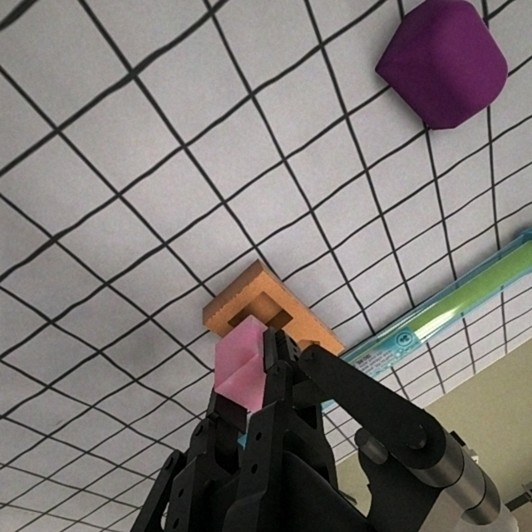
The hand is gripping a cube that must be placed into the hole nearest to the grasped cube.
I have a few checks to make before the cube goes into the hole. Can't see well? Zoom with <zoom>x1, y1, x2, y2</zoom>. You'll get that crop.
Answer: <zoom>150, 230, 340, 420</zoom>
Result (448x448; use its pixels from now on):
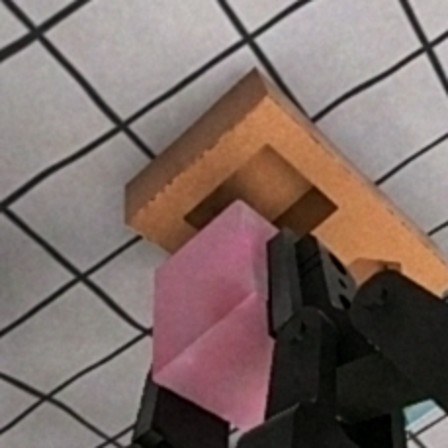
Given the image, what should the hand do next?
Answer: Tilt the cube's back end 3° right, pivoting on its leading end. Shift the cube 12 mm right and 1 mm closer to the camera. Then push it straight in.
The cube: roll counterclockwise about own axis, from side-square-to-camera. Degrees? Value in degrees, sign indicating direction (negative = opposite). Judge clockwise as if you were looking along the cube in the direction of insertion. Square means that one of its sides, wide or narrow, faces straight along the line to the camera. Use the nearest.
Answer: 35
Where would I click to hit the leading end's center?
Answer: [237, 265]
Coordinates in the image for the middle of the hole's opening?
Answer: [263, 213]
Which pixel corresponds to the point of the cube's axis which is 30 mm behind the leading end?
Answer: [253, 354]
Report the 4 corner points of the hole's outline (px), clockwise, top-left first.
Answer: [180, 218], [266, 142], [340, 208], [259, 275]
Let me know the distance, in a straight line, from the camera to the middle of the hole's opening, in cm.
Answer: 18.5 cm
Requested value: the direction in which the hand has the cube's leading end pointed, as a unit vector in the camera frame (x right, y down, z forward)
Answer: [-0.18, -0.43, 0.89]
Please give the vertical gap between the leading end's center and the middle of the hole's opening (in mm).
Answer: 17 mm
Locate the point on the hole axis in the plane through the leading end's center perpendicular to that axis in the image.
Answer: [275, 250]
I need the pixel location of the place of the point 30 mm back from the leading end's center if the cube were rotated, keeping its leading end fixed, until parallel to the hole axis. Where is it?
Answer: [259, 353]
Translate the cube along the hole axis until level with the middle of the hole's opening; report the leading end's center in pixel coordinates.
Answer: [228, 227]
